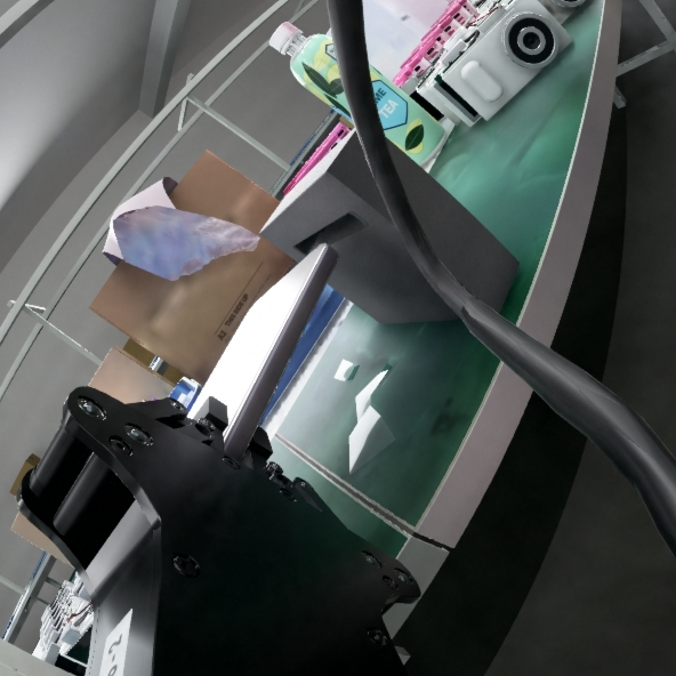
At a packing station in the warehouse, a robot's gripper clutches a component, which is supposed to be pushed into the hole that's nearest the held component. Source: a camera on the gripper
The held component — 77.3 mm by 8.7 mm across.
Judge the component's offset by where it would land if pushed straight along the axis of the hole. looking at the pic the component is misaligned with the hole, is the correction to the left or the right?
to the right
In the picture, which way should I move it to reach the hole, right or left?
right
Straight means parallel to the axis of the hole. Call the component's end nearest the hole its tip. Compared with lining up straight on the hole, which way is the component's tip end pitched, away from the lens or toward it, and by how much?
Away from the lens, 24.6°
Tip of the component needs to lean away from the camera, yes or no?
No
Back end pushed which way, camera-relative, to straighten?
Away from the camera.
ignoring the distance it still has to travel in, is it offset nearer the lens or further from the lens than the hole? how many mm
nearer the lens, 2.9 mm
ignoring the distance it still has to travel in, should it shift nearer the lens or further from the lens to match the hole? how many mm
further from the lens, 2.9 mm
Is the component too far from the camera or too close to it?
Too close to the camera, by 2.9 mm.
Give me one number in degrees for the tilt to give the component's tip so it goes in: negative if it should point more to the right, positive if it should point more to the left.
-3.0°
